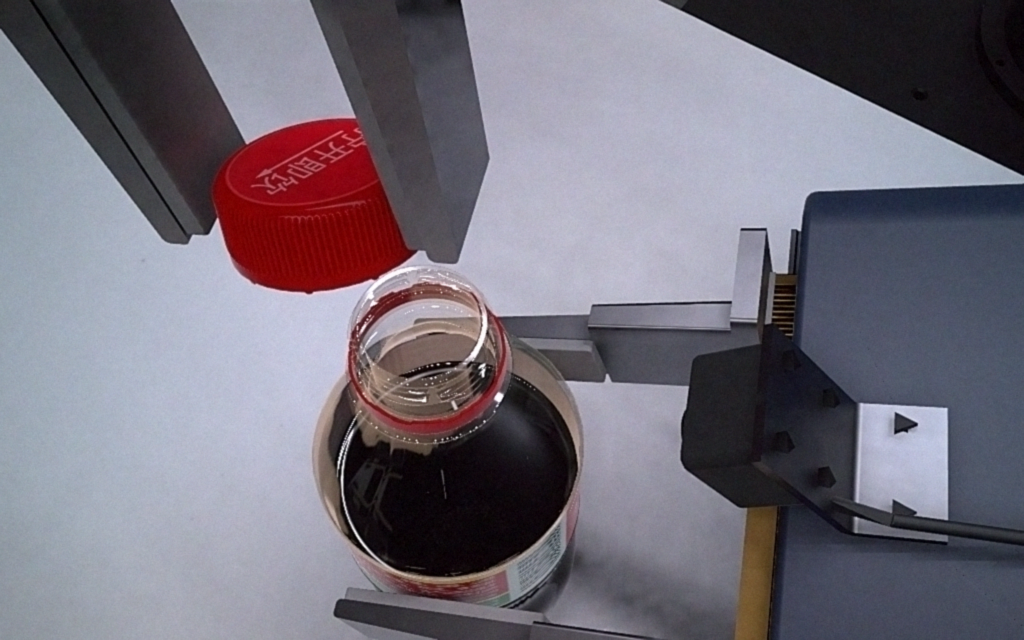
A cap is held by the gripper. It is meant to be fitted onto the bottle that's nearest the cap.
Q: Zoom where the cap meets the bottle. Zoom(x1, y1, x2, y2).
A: zoom(190, 140, 650, 600)
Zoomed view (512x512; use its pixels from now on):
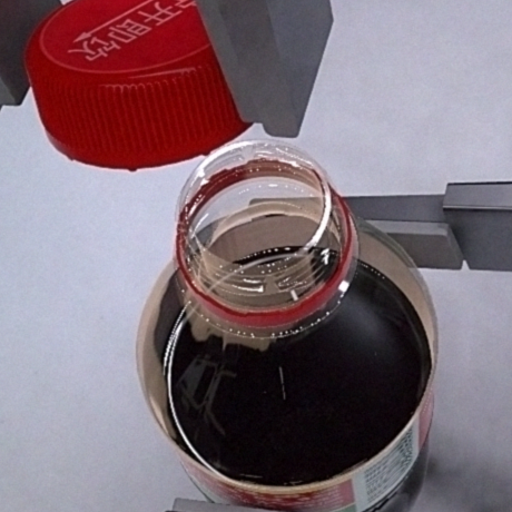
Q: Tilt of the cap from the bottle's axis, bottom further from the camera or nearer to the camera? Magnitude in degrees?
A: nearer, 24°
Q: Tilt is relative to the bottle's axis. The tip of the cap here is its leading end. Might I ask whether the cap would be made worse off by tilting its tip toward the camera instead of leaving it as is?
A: Yes
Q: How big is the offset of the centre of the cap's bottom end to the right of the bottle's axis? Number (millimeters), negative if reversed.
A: -10
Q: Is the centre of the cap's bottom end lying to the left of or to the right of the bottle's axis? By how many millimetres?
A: left, 10 mm
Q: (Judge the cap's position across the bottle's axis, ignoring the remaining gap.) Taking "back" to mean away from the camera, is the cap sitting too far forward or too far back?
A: too far forward
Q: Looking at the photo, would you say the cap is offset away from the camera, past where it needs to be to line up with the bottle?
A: No
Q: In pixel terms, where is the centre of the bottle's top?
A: (255, 203)
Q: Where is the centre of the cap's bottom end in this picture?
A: (159, 106)
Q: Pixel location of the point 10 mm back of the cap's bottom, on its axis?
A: (143, 40)
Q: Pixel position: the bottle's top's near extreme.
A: (276, 271)
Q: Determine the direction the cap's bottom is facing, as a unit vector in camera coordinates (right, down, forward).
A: [0.09, 0.80, 0.60]
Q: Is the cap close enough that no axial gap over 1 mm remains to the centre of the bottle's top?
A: no
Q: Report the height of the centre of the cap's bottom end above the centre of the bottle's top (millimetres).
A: 36 mm
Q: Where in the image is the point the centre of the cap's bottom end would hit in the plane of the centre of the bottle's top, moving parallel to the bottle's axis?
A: (200, 229)
